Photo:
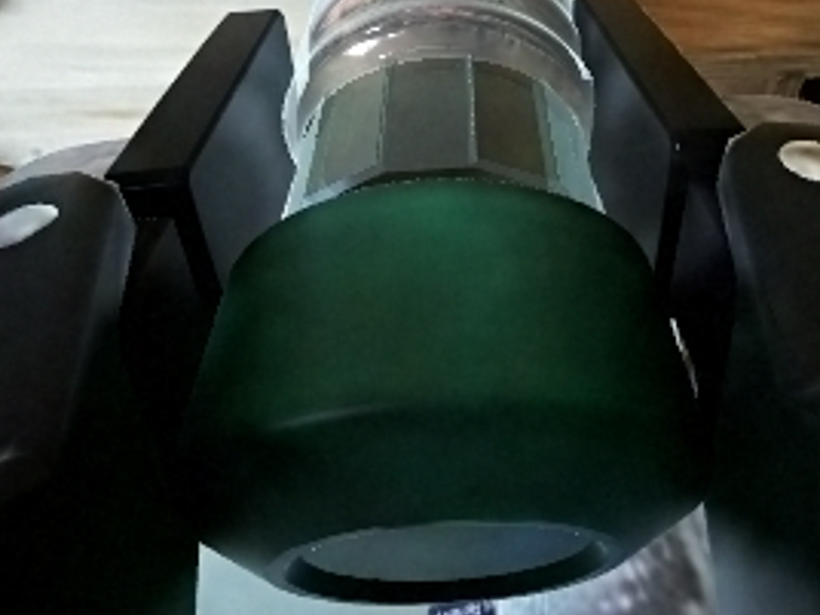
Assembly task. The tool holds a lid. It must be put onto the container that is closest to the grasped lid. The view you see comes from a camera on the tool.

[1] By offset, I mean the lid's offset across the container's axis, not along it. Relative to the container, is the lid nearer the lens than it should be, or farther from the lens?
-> Nearer
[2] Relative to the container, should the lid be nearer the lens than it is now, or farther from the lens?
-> Farther
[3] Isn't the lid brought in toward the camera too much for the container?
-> Yes
